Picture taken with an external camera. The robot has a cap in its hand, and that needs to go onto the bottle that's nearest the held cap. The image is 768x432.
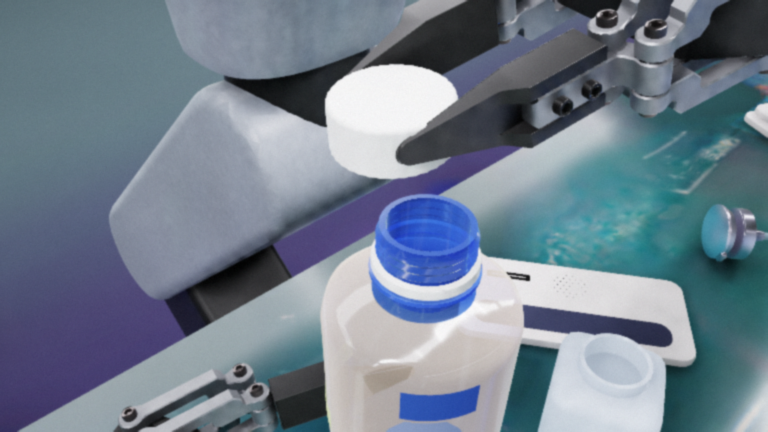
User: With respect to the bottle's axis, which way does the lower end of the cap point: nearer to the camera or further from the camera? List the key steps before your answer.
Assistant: If it were straight, the cap would be seen about 58° from end-on
It's seen about 56° from end-on
Its rear end leans 58 - 56 = 2° nearer to the camera, so its lower end points further from the camera
So: Further

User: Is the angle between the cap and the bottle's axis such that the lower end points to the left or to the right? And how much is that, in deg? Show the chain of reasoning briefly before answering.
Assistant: Lower end at (393, 140)
10 mm back along its center line: (391, 111)
If it were straight, that would be at (394, 110)
The difference has a component of 2.5 px to the left
At about 3.58 px/mm, that's 2.5 / 3.58 = 0.7 mm
Its rear end leans asin(0.7 / 10) = 4° that way, so its lower end points to the right
So: Right, 4°

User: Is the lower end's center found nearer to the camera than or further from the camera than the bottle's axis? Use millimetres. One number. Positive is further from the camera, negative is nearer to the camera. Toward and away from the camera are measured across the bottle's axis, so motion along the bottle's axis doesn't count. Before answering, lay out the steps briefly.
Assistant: Lower end at (393, 140), bottle at (428, 223)
Gap along the axis ≈ 24.4 mm
Pushed straight on, it lands at (390, 208)
Its miss has a component of 12.6 px further from the camera
Scale that way ≈ 2.01 px/mm
Offset = 12.6 / 2.01 = 6.3 mm
So: +6.3

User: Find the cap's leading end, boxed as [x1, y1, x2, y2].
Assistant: [329, 107, 457, 179]

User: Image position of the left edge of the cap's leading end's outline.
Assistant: (329, 141)

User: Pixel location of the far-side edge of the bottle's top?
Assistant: (429, 193)

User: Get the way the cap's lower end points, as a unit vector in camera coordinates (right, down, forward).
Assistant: [0.05, 0.76, 0.64]

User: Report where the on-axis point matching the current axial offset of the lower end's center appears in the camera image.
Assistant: (433, 155)

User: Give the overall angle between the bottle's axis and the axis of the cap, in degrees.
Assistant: 5°
